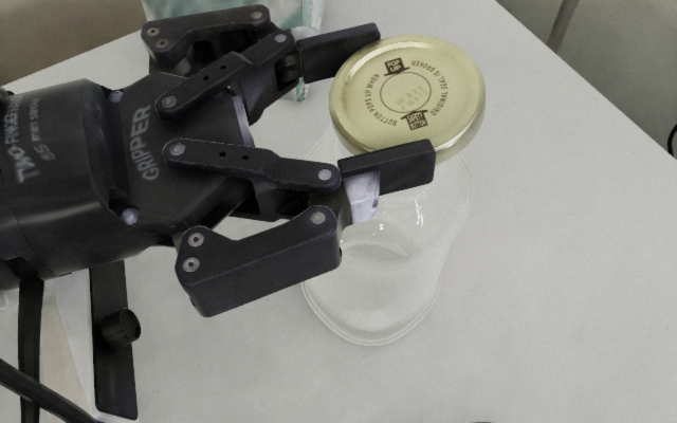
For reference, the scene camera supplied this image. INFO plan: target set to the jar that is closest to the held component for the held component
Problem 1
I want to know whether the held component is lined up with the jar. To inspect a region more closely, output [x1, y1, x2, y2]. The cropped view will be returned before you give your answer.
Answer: [240, 0, 520, 280]
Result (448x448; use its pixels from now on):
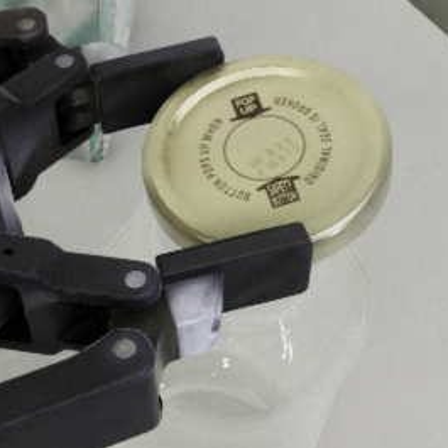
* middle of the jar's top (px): (245, 211)
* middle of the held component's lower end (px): (266, 169)
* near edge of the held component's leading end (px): (250, 273)
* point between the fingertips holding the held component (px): (281, 153)
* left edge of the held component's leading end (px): (147, 163)
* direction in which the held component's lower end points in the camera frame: [0.16, 0.47, 0.87]
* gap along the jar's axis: 11.2 mm
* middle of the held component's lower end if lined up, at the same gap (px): (249, 186)
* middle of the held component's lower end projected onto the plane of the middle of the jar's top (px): (261, 195)
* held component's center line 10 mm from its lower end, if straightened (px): (270, 144)
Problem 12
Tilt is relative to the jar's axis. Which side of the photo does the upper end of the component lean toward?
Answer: The left.
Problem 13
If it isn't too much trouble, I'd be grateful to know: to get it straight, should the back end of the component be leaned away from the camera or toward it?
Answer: Away
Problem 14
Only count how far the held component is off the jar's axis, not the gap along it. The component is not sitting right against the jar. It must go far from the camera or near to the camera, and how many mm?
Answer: Near to the camera, by 6.7 mm.
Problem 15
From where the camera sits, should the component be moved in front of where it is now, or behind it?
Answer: in front
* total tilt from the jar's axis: 11 degrees
